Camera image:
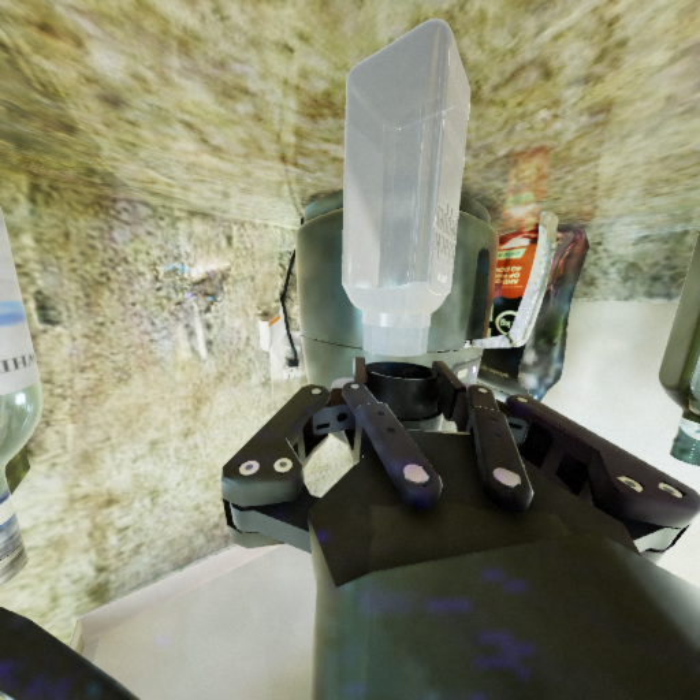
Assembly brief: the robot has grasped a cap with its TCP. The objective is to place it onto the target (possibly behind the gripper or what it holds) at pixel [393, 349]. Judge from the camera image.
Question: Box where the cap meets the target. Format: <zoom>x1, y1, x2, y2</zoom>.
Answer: <zoom>330, 310, 470, 450</zoom>
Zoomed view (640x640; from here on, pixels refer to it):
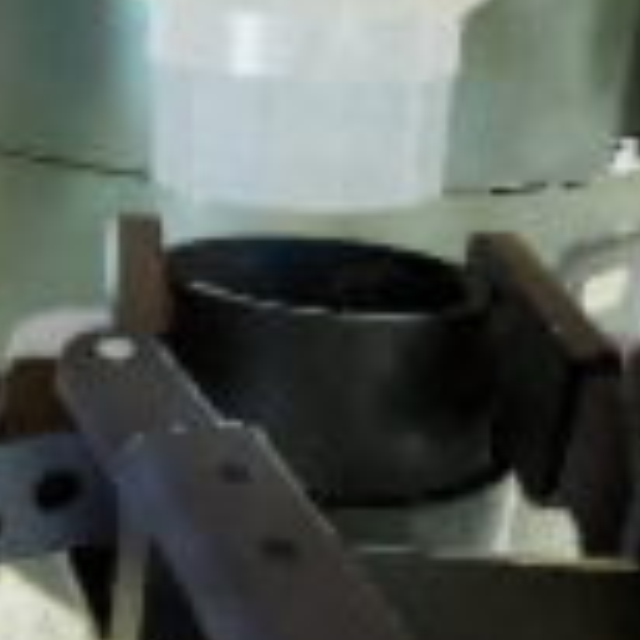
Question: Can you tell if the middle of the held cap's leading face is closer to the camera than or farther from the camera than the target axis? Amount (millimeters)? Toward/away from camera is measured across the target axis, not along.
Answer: Can't tell exactly from this view: somewhere between 15.0 mm closer and 5.0 mm farther. I'd look again from closer, or from another side.
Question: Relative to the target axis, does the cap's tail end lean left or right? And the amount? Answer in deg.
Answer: 0°
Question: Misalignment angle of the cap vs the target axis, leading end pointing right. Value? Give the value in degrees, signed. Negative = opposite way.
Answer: 0
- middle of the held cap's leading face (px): (325, 267)
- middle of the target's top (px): (292, 179)
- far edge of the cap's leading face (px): (324, 235)
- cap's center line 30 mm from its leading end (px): (310, 476)
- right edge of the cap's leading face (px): (503, 282)
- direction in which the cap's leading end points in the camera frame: [0.04, -0.99, -0.15]
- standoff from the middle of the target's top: 10.1 mm
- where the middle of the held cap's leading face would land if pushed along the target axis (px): (330, 195)
